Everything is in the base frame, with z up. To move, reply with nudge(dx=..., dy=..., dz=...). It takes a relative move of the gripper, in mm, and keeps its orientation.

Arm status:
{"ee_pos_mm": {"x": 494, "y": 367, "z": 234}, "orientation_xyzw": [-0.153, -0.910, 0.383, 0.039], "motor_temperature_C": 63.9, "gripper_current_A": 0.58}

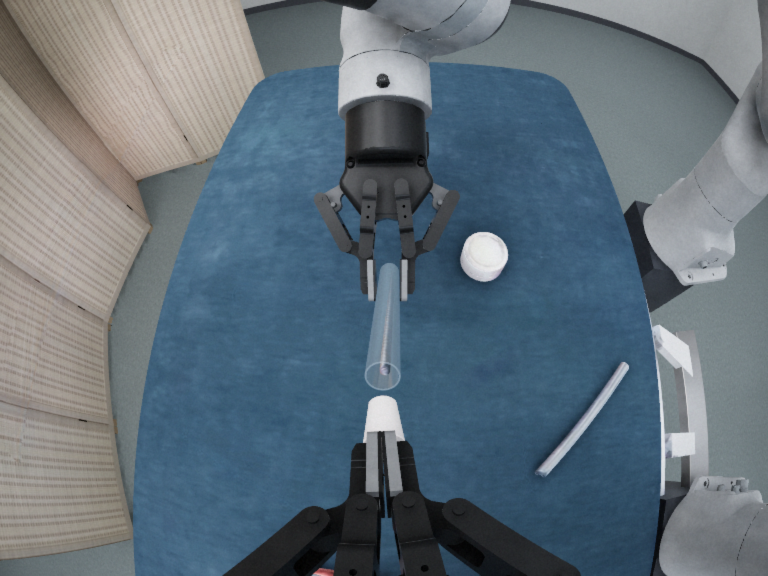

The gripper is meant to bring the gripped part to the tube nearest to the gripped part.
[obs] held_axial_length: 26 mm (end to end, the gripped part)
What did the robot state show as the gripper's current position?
{"x": 494, "y": 367, "z": 234}
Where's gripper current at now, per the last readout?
0.58 A
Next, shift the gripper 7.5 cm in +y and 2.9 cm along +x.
nudge(dx=29, dy=75, dz=0)
